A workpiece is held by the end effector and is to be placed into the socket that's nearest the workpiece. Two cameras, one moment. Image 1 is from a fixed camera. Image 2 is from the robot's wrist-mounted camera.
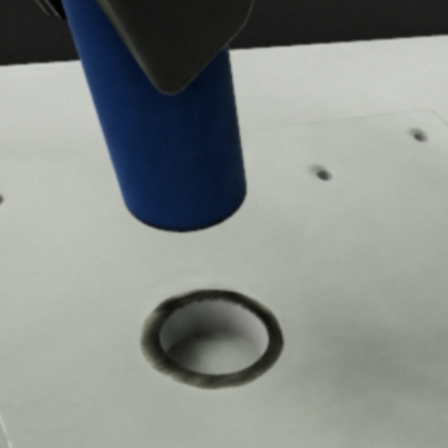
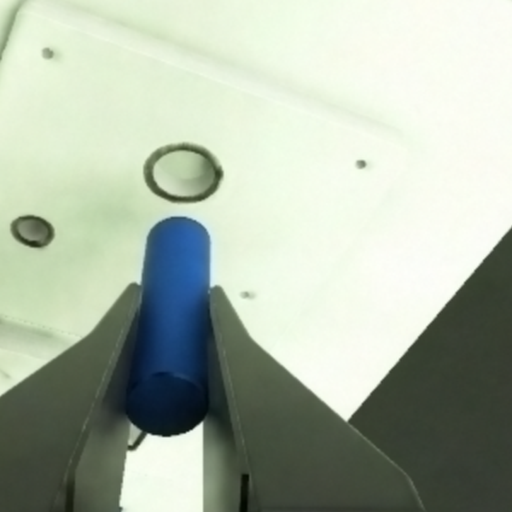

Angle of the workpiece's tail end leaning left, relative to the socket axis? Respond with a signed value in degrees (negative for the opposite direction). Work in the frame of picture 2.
0

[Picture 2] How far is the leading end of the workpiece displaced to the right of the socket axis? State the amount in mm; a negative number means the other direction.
0.3

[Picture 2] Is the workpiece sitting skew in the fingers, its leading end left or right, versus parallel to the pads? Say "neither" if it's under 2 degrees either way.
neither

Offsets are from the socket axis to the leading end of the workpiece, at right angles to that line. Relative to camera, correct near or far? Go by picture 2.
Far

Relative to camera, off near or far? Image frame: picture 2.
Near

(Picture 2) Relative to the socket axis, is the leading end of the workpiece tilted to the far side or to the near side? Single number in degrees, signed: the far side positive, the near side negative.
10
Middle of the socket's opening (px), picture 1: (215, 334)
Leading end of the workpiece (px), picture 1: (186, 192)
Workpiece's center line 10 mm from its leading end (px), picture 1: (172, 128)
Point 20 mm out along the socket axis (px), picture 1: (216, 237)
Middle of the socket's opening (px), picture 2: (183, 174)
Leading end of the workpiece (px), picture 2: (178, 242)
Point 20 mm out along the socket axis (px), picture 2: (178, 227)
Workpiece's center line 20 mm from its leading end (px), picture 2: (174, 298)
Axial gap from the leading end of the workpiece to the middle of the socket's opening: 29.6 mm
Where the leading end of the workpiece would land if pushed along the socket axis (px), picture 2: (185, 161)
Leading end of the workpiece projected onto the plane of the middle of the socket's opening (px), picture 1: (190, 347)
